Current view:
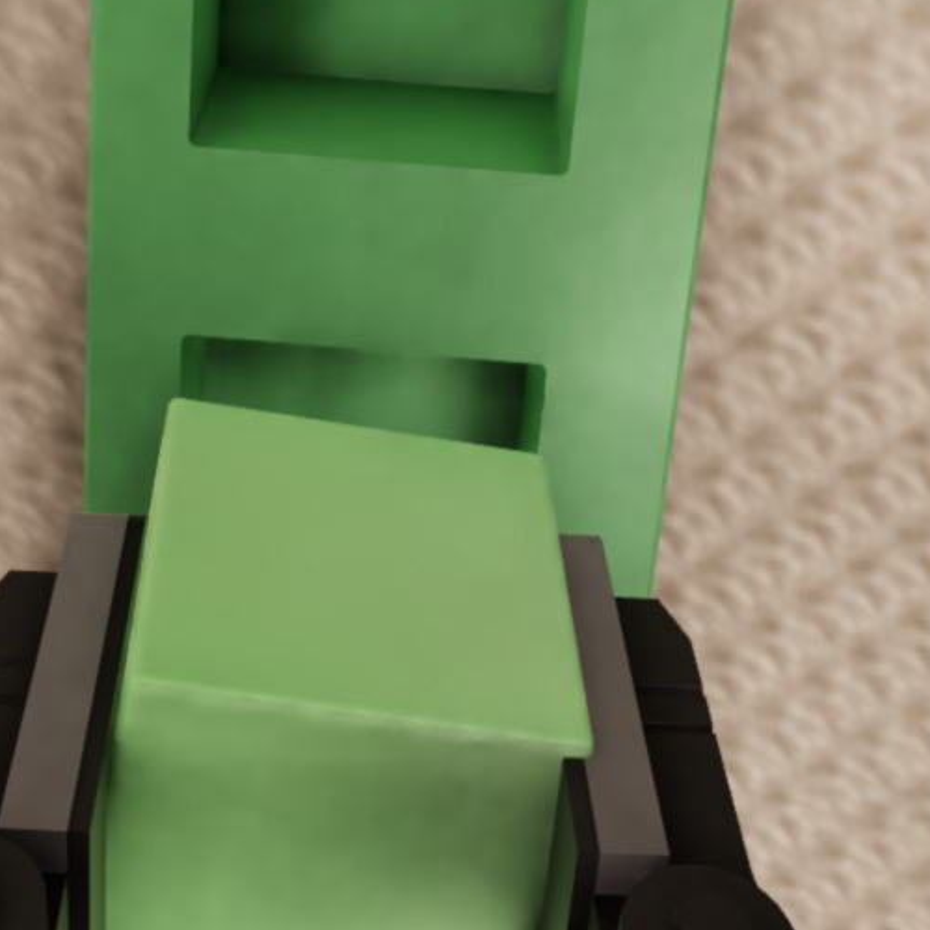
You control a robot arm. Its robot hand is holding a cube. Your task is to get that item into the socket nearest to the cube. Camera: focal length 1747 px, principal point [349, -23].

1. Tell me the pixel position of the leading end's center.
[325, 572]
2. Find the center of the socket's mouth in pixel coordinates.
[352, 505]
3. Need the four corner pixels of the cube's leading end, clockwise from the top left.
[170, 392], [546, 451], [466, 737], [117, 687]
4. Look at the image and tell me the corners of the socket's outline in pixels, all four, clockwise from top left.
[181, 334], [547, 364], [514, 667], [171, 636]
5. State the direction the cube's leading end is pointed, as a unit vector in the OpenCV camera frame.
[0.00, -0.37, 0.93]
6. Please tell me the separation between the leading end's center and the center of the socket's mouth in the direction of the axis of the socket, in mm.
14.7 mm
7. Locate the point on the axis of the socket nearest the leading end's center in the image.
[343, 595]
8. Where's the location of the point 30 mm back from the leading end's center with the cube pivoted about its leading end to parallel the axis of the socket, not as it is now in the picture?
[299, 806]
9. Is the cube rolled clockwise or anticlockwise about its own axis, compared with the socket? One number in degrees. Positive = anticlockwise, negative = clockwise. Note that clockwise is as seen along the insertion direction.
-7.3
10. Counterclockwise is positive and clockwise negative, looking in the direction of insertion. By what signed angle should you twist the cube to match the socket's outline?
+7.3°
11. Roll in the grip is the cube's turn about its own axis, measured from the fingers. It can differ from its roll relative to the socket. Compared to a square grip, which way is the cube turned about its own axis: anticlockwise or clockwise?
Clockwise
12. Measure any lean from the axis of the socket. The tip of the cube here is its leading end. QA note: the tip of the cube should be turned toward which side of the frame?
Right
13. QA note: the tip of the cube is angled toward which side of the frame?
Left
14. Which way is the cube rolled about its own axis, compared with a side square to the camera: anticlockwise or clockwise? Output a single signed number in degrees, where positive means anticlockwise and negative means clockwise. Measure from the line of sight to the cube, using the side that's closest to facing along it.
-9.7
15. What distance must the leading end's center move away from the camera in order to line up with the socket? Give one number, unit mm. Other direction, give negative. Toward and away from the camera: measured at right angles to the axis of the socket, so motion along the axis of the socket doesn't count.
2.3
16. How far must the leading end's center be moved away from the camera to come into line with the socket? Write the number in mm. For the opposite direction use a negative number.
2.3
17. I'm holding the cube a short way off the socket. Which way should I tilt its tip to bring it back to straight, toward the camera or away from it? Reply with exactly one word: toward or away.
away
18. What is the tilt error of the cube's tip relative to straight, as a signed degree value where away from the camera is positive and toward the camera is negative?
-3.3°
